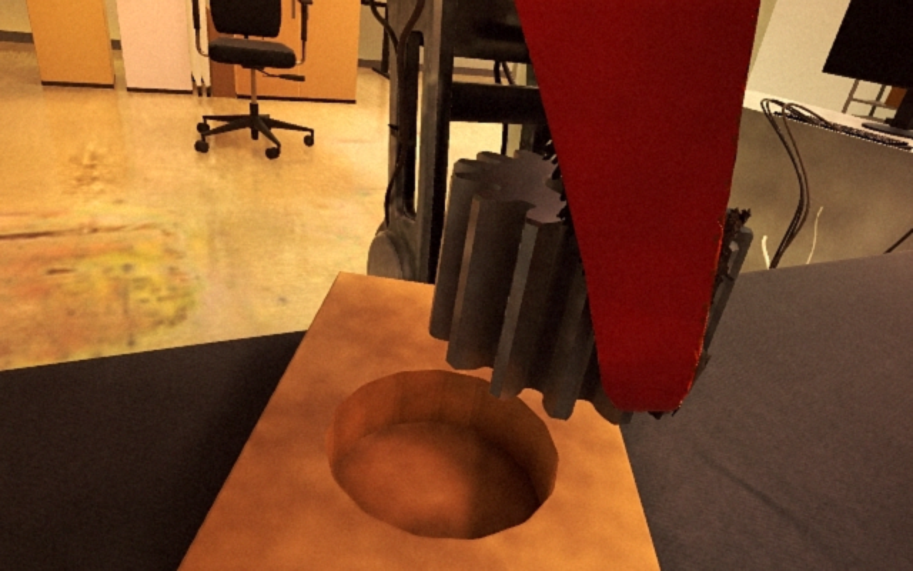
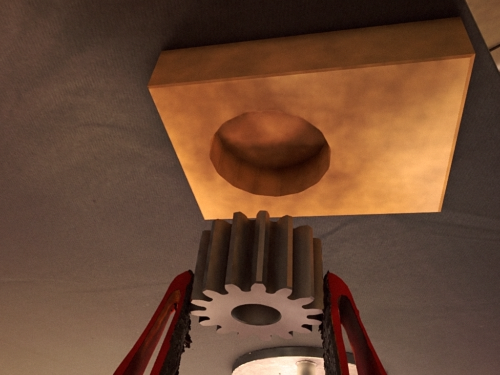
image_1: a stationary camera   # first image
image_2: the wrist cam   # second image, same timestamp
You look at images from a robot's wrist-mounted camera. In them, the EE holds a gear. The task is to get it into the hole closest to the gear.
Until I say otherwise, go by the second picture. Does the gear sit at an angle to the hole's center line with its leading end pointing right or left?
Left

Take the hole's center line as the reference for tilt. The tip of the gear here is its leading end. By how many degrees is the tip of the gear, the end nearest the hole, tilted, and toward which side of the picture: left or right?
2° to the left

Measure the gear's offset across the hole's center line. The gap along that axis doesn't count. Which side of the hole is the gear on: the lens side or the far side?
the far side

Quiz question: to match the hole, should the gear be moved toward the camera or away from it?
Toward it
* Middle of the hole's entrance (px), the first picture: [443, 439]
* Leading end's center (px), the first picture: [557, 339]
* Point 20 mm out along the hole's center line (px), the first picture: [457, 353]
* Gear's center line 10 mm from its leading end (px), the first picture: [572, 284]
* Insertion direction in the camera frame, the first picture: [-0.13, 0.88, 0.46]
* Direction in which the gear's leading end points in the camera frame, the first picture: [-0.15, 0.89, 0.44]
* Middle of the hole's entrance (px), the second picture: [269, 157]
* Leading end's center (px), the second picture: [260, 246]
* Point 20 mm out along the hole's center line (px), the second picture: [265, 200]
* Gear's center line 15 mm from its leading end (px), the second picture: [258, 285]
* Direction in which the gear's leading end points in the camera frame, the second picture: [0.07, -0.76, 0.64]
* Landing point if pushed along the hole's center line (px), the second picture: [266, 186]
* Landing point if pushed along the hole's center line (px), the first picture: [525, 464]

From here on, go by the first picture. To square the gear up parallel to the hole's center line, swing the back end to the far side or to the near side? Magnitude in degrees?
2 degrees to the near side
